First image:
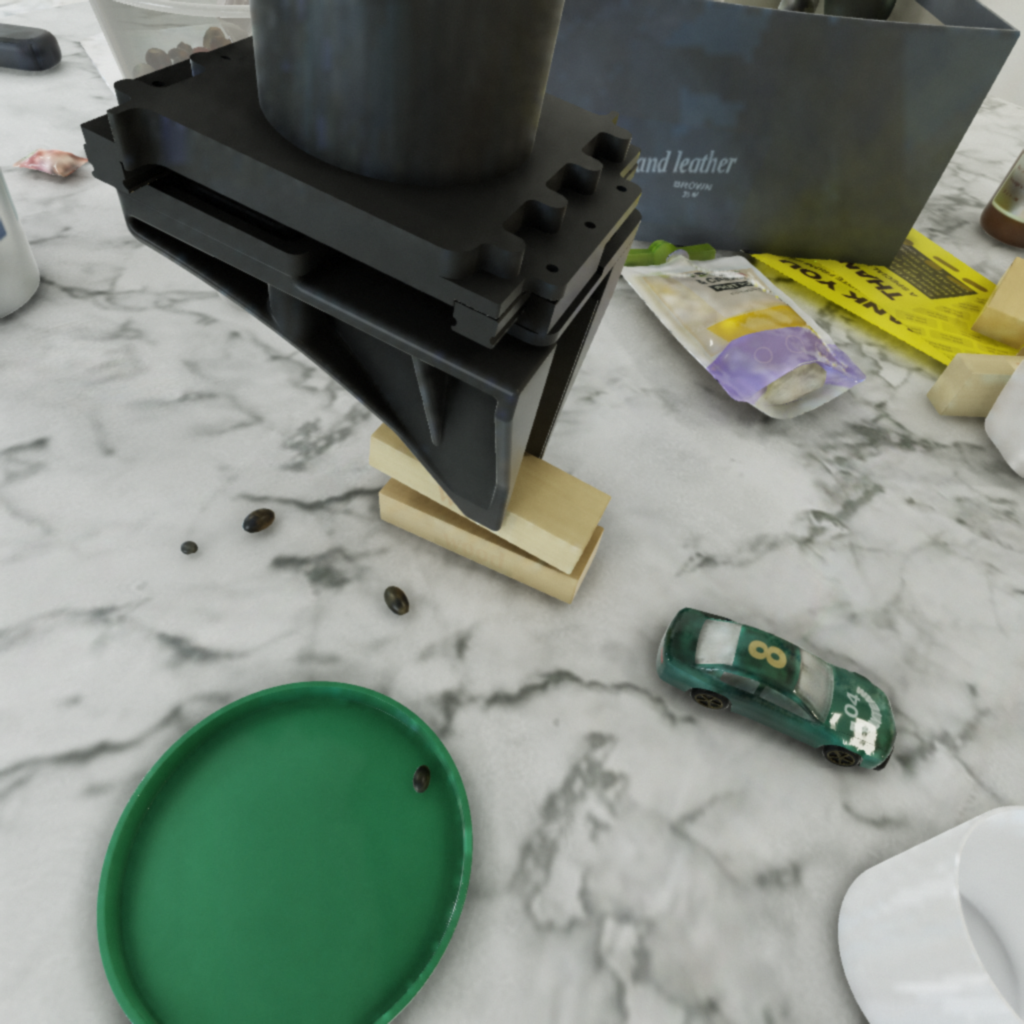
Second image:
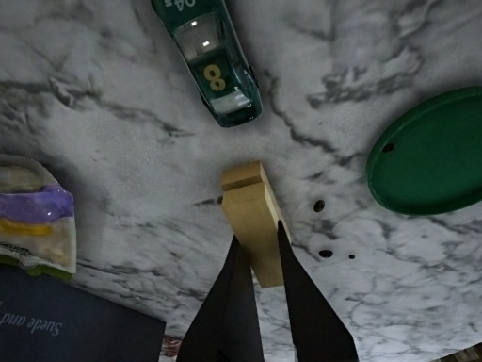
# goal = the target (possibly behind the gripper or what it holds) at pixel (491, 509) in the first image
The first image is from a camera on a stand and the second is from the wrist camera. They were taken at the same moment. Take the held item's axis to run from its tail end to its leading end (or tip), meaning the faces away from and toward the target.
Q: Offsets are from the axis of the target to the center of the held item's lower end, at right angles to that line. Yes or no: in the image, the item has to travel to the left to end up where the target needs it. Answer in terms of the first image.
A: No
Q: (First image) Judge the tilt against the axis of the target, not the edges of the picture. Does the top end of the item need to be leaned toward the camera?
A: No
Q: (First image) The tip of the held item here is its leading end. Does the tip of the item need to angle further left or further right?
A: Further right
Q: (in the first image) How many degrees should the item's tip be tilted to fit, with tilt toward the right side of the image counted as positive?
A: 7°
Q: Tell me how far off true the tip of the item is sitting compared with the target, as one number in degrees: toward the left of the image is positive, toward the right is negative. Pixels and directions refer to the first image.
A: 7°
